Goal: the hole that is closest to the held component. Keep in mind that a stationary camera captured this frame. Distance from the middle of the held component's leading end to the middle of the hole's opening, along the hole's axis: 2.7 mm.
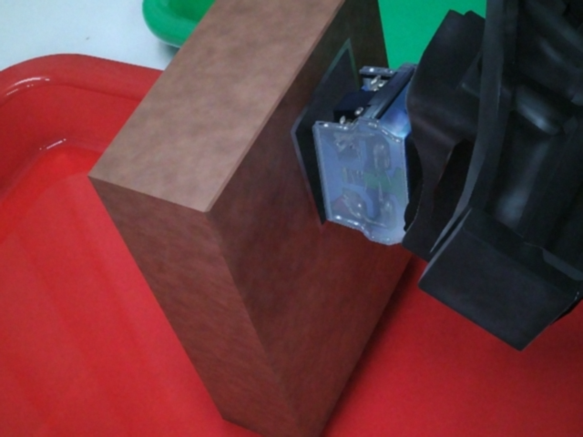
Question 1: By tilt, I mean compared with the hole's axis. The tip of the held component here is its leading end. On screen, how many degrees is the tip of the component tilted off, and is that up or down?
2.5°, down
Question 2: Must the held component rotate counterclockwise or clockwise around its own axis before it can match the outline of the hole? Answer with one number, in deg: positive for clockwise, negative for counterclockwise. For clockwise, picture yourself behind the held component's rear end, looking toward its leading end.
-12.7
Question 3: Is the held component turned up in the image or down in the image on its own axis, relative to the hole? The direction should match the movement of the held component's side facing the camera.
Up
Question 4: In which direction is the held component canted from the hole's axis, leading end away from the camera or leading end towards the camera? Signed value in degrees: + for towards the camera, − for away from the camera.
-2.4
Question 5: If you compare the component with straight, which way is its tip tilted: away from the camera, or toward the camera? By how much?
Away from the camera, 2.4 degrees
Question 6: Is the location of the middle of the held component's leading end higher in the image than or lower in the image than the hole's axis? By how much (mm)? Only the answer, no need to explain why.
0 mm
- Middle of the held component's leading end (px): x=344, y=142
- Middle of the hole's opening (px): x=334, y=139
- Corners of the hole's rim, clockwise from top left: x=347, y=45, x=368, y=146, x=322, y=227, x=294, y=131
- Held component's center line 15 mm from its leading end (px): x=397, y=154
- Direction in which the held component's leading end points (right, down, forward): [-0.86, -0.22, 0.45]
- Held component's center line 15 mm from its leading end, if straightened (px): x=397, y=156
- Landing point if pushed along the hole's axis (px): x=335, y=140
